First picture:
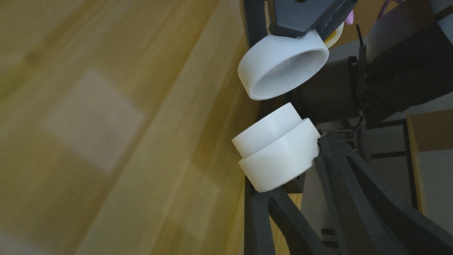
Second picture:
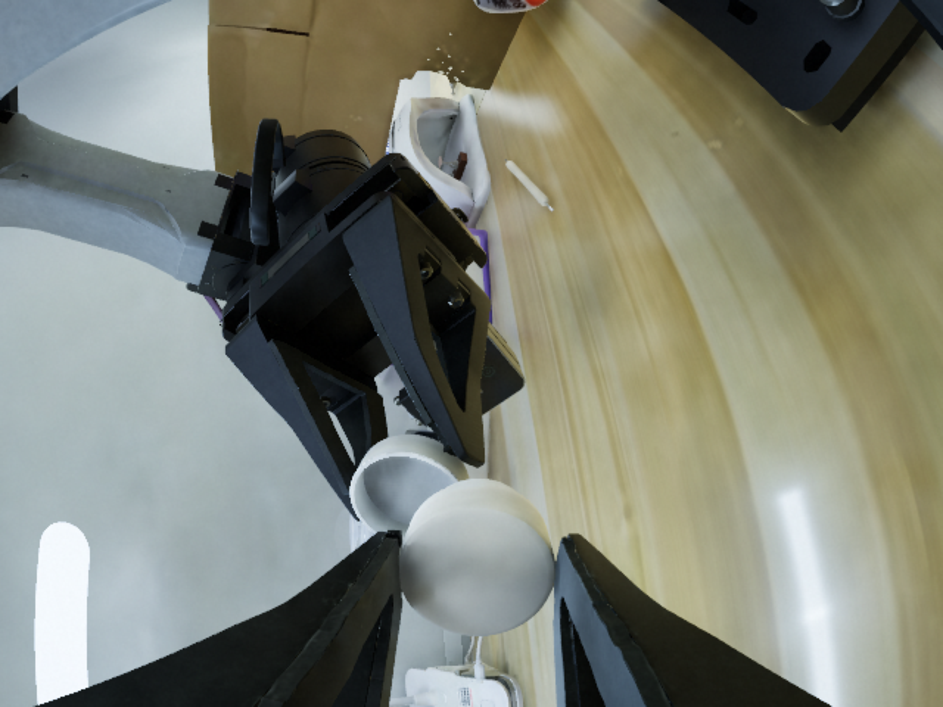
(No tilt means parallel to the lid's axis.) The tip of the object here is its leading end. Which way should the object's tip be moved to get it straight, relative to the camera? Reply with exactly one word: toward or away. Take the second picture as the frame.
toward
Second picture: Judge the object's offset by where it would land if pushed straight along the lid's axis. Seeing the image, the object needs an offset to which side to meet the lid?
The left
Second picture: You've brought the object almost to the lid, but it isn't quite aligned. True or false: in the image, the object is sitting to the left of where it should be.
False
